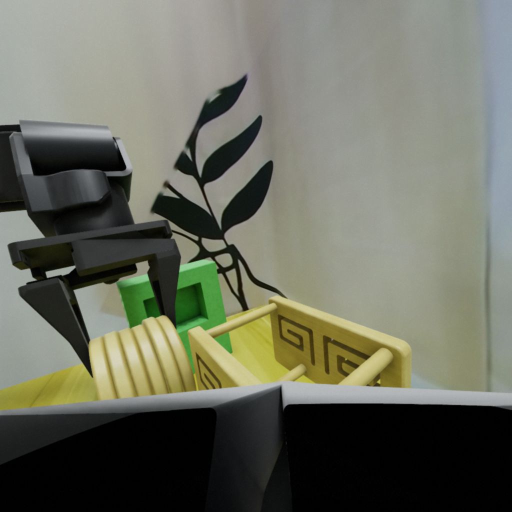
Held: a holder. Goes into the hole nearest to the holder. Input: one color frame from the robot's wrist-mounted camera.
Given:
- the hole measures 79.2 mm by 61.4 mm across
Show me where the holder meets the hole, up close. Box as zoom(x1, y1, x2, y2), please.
zoom(110, 200, 350, 440)
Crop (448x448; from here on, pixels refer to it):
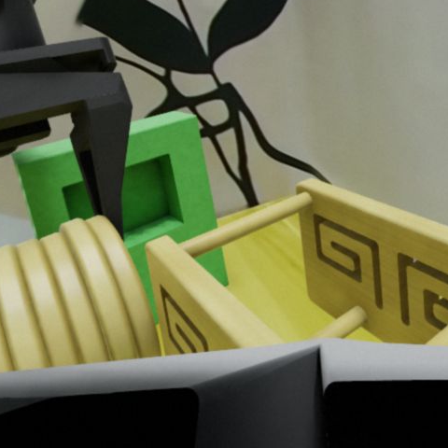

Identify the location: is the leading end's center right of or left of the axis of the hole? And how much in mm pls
left, 1 mm

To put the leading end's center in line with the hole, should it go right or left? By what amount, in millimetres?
right, 1 mm

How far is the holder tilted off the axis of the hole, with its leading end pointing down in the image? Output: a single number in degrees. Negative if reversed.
-1

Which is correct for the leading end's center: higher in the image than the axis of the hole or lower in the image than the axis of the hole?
higher

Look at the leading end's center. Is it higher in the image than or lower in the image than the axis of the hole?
higher

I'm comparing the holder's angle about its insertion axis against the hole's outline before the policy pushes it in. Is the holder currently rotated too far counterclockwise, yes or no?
No.

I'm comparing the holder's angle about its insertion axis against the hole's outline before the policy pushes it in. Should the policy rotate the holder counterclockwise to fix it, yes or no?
Yes.

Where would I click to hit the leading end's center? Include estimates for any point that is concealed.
(244, 270)

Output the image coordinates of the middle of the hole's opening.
(128, 207)

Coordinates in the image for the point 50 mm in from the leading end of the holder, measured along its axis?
(324, 332)

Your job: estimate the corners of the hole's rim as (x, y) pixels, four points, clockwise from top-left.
(61, 187), (169, 153), (184, 224), (82, 267)

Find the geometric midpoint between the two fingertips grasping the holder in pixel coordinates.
(333, 377)

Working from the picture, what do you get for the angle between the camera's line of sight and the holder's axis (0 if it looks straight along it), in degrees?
41 degrees

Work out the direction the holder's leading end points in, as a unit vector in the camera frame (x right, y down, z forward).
[-0.58, -0.09, 0.81]

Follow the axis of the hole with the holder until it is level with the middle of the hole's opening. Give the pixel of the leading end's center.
(125, 183)
